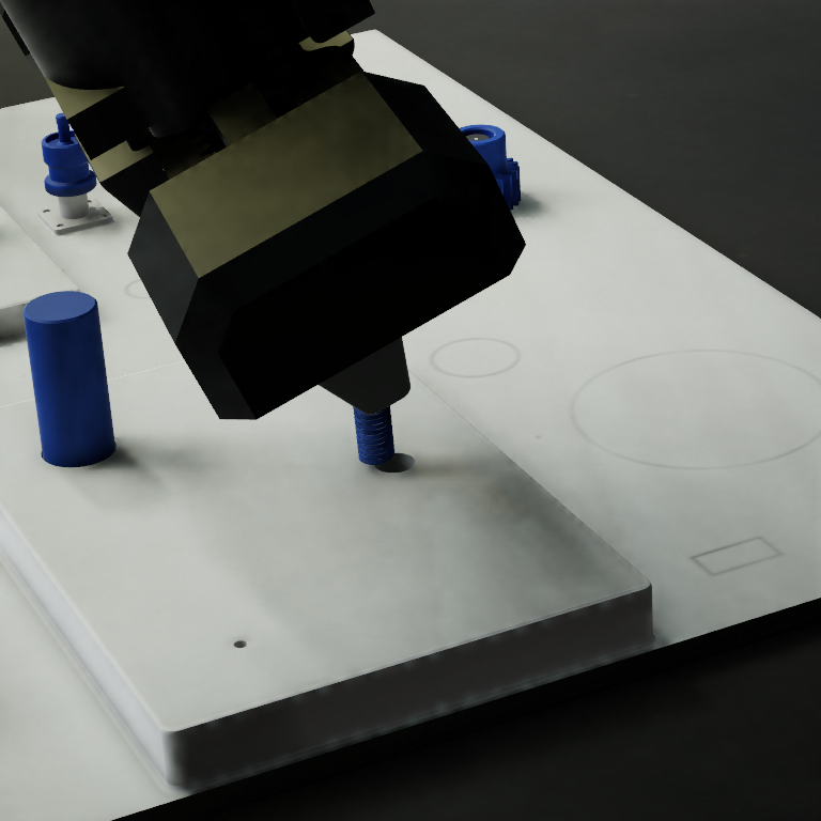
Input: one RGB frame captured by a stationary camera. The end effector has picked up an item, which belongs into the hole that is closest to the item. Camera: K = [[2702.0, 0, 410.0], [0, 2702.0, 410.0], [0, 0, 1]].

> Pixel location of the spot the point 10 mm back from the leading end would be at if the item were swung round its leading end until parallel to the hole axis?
(373, 414)

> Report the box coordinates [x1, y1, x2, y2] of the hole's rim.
[374, 453, 415, 471]

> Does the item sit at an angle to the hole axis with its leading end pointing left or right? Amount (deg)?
Right, 1°

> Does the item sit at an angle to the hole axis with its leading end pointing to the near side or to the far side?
Far side

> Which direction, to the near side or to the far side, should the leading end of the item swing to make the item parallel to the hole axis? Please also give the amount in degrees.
Near side, 6°

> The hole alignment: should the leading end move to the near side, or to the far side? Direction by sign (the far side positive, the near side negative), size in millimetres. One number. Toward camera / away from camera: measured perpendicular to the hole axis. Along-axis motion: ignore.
-0.2

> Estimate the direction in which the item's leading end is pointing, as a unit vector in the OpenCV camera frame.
[0.08, 0.83, 0.55]

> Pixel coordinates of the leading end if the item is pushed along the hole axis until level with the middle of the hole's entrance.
(377, 463)

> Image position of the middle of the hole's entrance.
(395, 462)

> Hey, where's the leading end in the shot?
(376, 454)

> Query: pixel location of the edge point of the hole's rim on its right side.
(415, 460)

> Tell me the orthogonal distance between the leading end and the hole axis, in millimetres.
3.9 mm

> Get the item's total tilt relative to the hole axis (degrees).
6°
